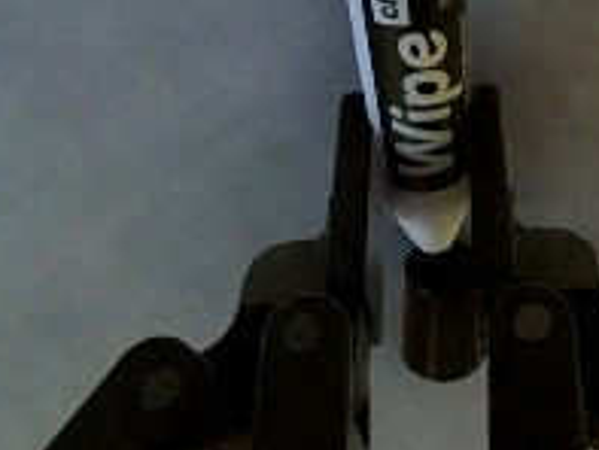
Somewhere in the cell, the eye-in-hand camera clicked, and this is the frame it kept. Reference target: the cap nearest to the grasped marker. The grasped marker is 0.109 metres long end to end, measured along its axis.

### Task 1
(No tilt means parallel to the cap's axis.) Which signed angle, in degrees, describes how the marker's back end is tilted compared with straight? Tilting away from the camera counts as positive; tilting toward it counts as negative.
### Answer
-15°
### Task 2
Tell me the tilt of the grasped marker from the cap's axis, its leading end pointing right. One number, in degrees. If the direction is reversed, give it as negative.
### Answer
3
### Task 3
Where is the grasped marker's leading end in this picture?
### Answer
(434, 235)
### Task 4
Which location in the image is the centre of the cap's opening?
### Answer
(443, 264)
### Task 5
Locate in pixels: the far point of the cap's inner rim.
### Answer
(442, 240)
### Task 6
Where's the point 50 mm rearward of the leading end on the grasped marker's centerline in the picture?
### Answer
(415, 59)
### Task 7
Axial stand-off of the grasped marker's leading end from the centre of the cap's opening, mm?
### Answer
7.6 mm
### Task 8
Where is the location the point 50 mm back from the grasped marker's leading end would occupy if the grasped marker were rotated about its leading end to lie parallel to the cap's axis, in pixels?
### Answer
(431, 15)
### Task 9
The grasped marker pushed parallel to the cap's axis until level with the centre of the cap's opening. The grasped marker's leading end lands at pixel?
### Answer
(434, 264)
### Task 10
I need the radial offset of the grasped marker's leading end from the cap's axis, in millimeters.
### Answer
1.7 mm
